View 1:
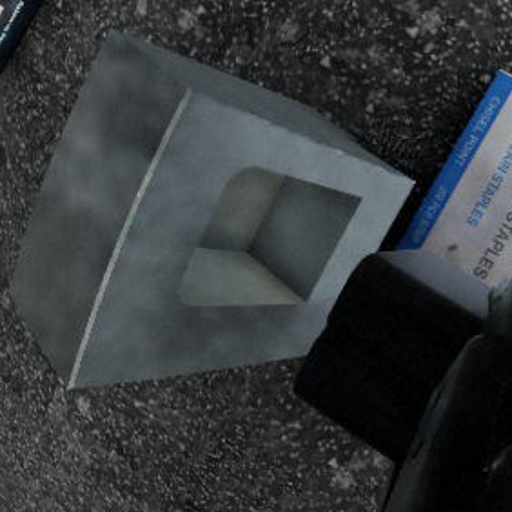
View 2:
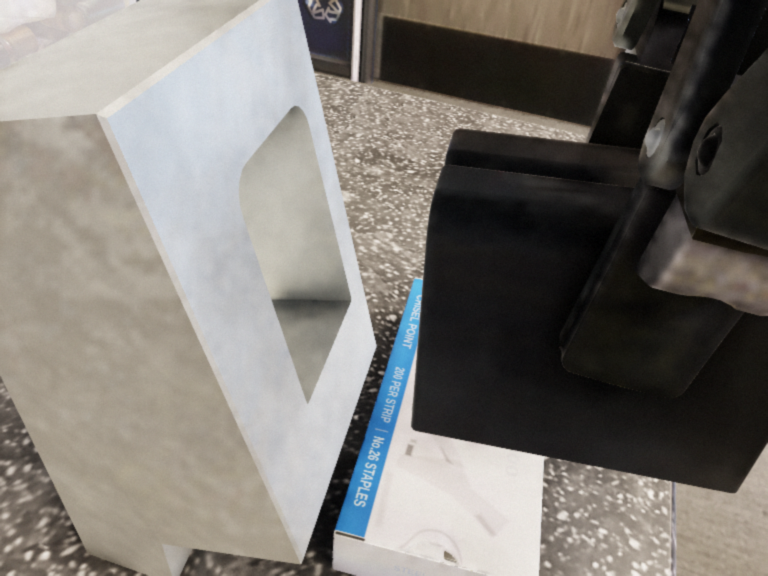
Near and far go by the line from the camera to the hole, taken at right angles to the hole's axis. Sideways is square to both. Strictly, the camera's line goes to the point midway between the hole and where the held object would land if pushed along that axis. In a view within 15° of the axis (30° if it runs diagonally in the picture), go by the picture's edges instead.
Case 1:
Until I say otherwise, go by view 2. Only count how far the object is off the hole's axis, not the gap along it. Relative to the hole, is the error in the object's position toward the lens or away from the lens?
Away from the lens
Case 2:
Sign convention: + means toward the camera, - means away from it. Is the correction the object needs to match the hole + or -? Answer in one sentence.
The correction is +.
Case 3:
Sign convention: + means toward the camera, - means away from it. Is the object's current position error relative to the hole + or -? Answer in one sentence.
The error is -.
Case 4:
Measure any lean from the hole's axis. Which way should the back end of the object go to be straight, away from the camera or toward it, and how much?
Toward the camera, 6 degrees.
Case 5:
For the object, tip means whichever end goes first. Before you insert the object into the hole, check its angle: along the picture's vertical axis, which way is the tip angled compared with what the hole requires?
Up
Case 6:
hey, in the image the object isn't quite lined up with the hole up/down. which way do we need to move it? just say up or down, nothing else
up
